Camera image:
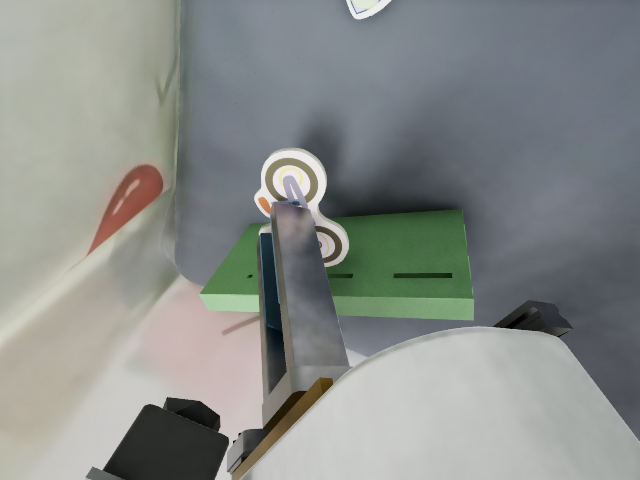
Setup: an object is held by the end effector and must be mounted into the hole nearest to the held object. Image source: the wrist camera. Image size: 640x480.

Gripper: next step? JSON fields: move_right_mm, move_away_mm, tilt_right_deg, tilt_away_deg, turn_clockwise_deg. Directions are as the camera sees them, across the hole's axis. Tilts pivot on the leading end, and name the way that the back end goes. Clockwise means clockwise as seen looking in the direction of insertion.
{"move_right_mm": -1.6, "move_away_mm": 3.1, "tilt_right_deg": 1, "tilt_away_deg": 0, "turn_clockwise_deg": 6}
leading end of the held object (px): (327, 265)
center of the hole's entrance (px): (327, 275)
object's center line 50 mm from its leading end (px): (301, 188)
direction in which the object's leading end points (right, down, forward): [0.26, 0.79, 0.56]
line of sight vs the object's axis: 51 degrees
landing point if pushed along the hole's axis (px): (331, 278)
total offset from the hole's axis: 3.5 mm
